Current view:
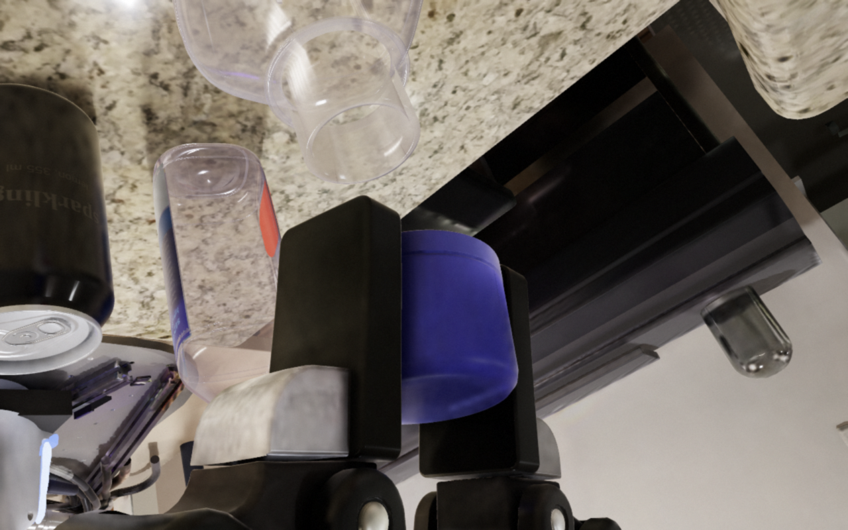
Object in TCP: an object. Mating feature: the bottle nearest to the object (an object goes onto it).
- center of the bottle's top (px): (363, 144)
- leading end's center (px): (414, 275)
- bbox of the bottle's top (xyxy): [302, 98, 420, 184]
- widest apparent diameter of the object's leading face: 171 px
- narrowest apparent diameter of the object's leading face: 82 px
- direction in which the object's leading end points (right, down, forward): [-0.11, -0.86, 0.49]
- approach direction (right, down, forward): [-0.32, -0.83, 0.46]
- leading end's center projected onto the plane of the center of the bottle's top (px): (363, 139)
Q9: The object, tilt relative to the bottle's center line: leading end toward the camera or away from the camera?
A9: away
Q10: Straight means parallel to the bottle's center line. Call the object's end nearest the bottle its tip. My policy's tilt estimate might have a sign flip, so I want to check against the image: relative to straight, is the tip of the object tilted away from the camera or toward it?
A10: The tip is tilted away from the camera.
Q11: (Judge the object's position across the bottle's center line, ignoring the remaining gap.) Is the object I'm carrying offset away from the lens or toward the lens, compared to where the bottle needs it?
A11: It's offset toward the lens.
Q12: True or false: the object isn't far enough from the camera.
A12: True
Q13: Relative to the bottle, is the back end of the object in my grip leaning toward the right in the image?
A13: No
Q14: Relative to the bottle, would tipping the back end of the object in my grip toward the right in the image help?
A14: Yes
